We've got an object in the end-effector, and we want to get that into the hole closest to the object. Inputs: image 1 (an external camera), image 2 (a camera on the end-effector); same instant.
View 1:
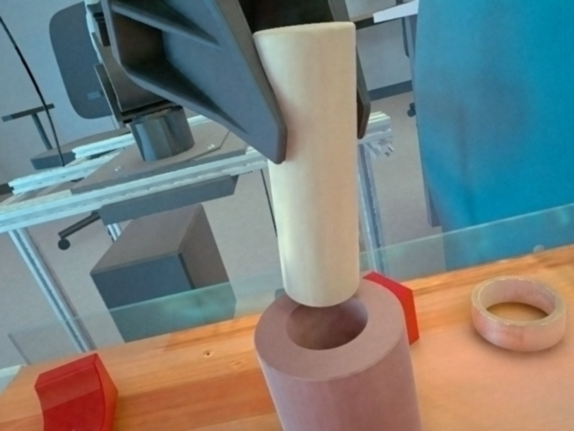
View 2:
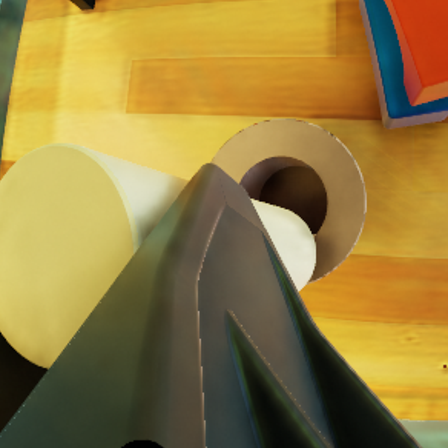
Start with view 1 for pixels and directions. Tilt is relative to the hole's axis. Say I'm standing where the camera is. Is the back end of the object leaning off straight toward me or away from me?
Toward

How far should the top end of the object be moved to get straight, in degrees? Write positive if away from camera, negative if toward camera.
+5°

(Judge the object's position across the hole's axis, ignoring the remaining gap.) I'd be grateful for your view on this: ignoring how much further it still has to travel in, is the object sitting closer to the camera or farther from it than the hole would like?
farther

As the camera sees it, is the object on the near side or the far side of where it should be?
the far side

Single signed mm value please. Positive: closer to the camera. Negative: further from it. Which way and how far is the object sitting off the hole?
-15.3

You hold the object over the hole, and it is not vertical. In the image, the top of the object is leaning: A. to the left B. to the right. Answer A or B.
B

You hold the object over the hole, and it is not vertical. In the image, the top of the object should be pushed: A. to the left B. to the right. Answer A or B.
A

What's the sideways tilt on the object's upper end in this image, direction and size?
Right, 8°
